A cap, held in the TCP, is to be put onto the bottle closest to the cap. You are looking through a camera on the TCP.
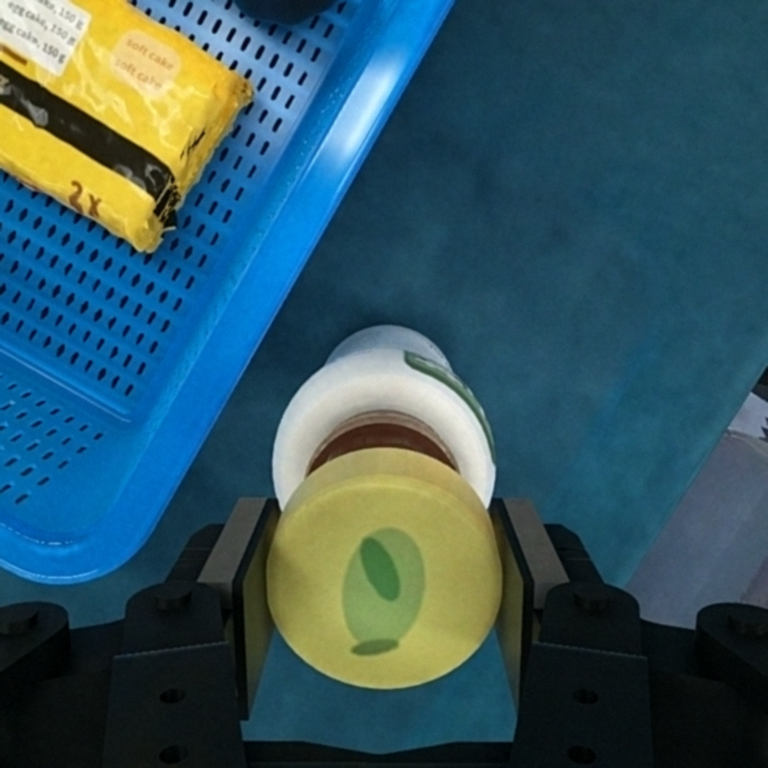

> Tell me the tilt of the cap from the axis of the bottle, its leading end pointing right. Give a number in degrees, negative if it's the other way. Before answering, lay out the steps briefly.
Leading end at (385, 547)
10 mm back along its center line: (384, 574)
If it were straight, that would be at (384, 565)
The difference has a component of 0.7 px left
At about 5.85 px/mm, that's 0.7 / 5.85 = 0.1 mm
Its rear end leans asin(0.1 / 10) = 1° that way, so its leading end points right
Final answer: 1

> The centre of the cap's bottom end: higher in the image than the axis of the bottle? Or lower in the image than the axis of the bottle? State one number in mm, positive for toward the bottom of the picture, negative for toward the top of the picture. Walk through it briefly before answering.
Leading end at (385, 547), bottle at (381, 514)
Gap along the axis ≈ 38.3 mm
Pushed straight on, it lands at (386, 495)
Its miss has a component of 19.1 px toward the top of the picture
Scale that way ≈ 4.29 px/mm
Offset = 19.1 / 4.29 = 4.5 mm
Final answer: -4.5

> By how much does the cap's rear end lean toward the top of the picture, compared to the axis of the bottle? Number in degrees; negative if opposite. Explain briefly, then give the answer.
Leading end at (385, 547)
10 mm back along its center line: (384, 574)
If it were straight, that would be at (384, 565)
The difference has a component of 9.4 px toward the bottom of the picture
At about 5.66 px/mm, that's 9.4 / 5.66 = 1.7 mm
Its rear end leans asin(1.7 / 10) = 10° that way, so its leading end points toward the top of the picture
Final answer: -10

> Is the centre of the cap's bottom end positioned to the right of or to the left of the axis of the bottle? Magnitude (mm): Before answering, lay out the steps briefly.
Leading end at (385, 547), bottle at (381, 514)
Gap along the axis ≈ 38.3 mm
Pushed straight on, it lands at (386, 495)
Its miss has a component of 4.7 px right
Scale that way ≈ 4.39 px/mm
Offset = 4.7 / 4.39 = 1.1 mm
Final answer: Right, 1.1 mm

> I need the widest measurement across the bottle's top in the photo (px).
148 px

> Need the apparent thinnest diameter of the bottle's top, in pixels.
143 px

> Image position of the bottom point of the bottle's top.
(382, 585)

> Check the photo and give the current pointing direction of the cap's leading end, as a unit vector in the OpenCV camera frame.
[0.02, -0.28, 0.96]

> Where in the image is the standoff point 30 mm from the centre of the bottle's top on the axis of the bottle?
(380, 556)
